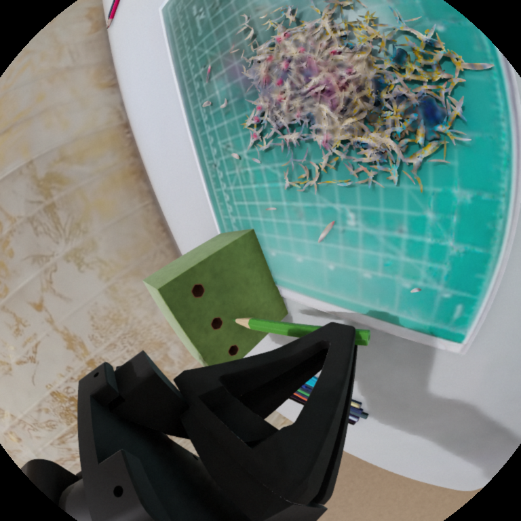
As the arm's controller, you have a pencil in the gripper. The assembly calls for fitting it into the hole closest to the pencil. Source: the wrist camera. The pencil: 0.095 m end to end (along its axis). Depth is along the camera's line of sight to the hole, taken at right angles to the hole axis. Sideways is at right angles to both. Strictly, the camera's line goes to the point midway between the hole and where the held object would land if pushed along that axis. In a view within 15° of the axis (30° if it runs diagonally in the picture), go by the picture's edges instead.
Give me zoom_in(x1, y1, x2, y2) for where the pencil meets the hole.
zoom_in(180, 250, 280, 350)
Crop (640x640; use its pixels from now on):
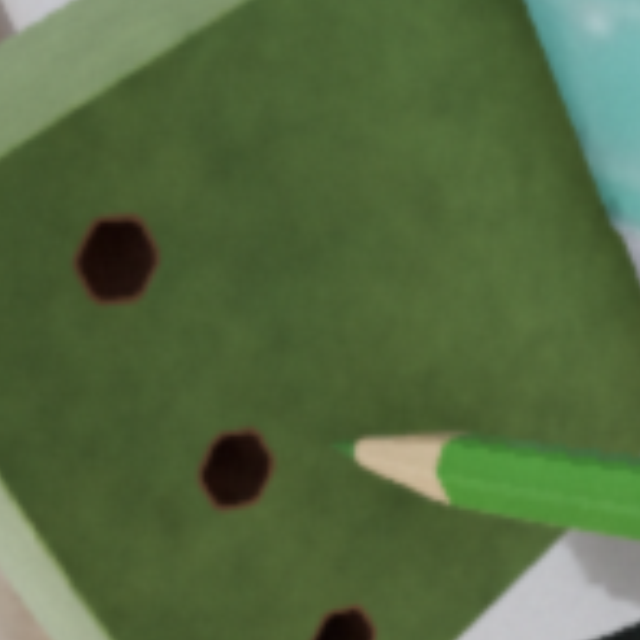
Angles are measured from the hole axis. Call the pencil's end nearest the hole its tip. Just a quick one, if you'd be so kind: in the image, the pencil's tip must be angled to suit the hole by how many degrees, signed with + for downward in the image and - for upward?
-8.5°
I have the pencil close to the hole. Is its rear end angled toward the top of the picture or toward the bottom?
Top
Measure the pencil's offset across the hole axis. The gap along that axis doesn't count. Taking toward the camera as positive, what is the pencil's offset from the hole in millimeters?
-4.9 mm
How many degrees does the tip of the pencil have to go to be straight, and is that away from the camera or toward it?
4.1°, away from the camera
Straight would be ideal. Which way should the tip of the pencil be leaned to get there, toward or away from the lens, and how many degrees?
Away from the lens, 4.1°
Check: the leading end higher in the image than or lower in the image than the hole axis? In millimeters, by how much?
higher, 7.3 mm
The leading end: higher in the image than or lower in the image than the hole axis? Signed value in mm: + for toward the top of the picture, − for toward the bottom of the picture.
7.3
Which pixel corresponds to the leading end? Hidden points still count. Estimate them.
(332, 444)
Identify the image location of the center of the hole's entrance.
(236, 469)
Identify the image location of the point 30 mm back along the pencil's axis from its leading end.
(535, 481)
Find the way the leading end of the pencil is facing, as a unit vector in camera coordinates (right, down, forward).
[-0.75, 0.06, 0.65]
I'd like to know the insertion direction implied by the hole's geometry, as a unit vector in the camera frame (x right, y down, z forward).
[-0.66, -0.03, 0.75]
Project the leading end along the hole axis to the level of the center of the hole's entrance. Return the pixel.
(294, 428)
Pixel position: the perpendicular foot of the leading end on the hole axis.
(273, 488)
